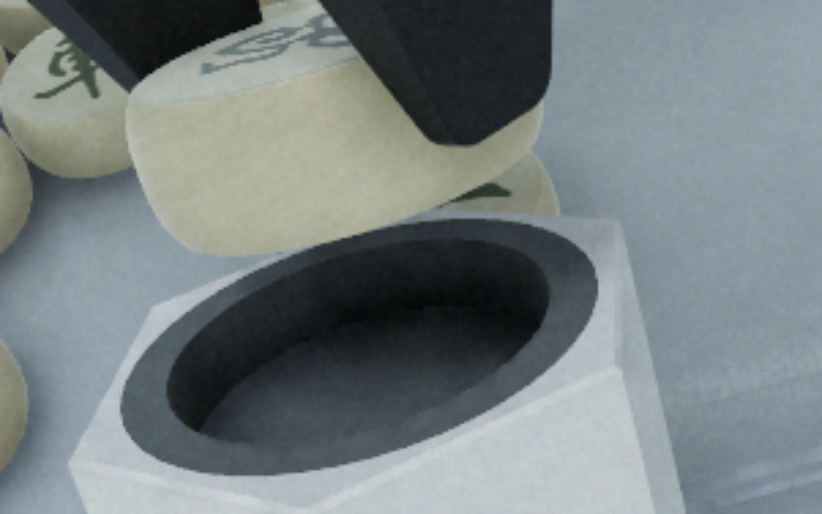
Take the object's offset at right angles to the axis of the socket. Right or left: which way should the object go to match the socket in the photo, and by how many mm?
Left, 4 mm
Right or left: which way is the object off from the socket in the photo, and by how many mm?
Right, 4 mm
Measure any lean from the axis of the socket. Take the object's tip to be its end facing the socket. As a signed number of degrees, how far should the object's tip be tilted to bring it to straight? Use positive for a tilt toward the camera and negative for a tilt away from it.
-6°
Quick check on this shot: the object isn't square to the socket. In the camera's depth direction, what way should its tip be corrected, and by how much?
Away from the camera, 6°
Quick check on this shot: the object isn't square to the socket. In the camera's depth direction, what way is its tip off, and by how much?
Toward the camera, 6°
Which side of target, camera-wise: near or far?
Near.
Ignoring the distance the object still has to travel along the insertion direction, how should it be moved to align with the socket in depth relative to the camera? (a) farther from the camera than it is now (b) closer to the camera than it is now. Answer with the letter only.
a
